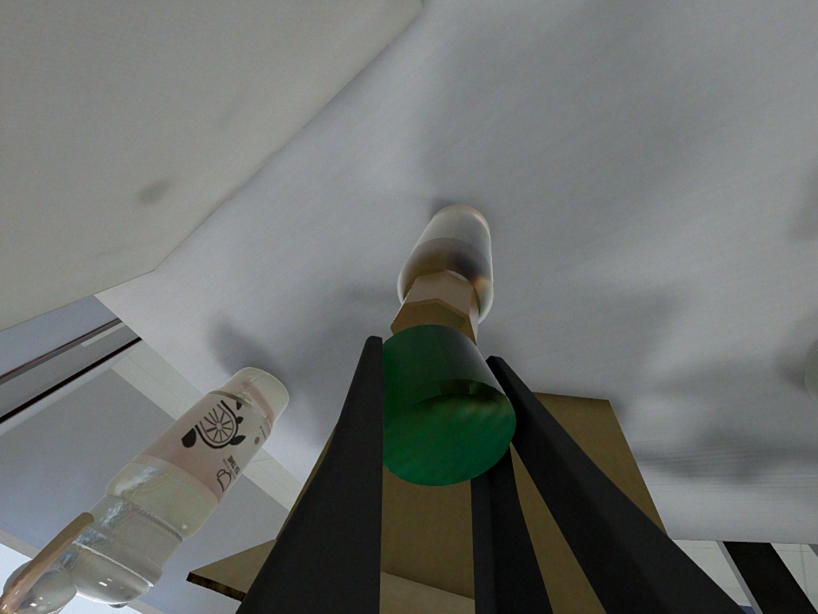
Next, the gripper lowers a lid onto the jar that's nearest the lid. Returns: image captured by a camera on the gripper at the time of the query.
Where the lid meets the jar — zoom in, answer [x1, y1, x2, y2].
[250, 270, 520, 540]
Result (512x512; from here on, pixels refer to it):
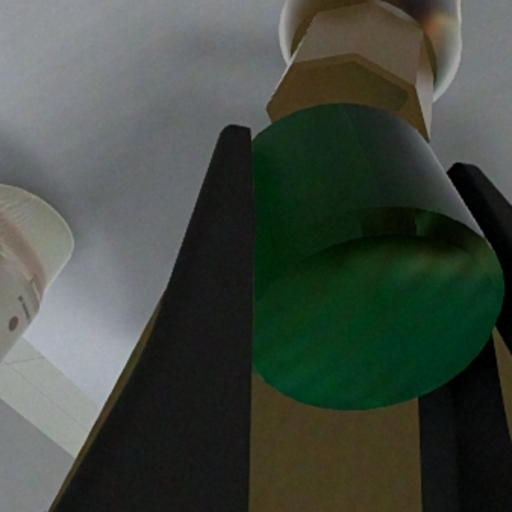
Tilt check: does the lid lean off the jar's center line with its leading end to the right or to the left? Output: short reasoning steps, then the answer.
Leading end at (334, 195)
20 mm back along its center line: (366, 308)
If it were straight, that would be at (302, 316)
The difference has a component of 59.0 px to the right
At about 8.76 px/mm, that's 59.0 / 8.76 = 6.7 mm
Its back end leans asin(6.7 / 20) = 20° that way, so its leading end points to the left
Answer: left
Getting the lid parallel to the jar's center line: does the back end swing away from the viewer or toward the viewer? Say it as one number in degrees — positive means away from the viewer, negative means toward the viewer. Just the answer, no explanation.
10
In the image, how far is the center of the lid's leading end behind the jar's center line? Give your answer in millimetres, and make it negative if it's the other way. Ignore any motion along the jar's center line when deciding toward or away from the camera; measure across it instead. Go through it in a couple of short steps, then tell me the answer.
Leading end at (334, 195), jar at (345, 125)
Gap along the axis ≈ 11.0 mm
Pushed straight on, it lands at (347, 147)
Its miss has a component of 20.8 px away from the viewer
Scale that way ≈ 4.75 px/mm
Offset = 20.8 / 4.75 = 4.4 mm
Answer: 4.4
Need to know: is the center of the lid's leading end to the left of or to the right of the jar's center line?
right
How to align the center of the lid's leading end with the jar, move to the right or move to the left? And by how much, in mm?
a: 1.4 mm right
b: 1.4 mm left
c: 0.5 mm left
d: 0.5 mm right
b
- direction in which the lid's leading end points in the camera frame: [-0.12, -0.44, 0.89]
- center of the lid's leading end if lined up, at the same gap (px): (331, 171)
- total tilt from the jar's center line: 22 degrees
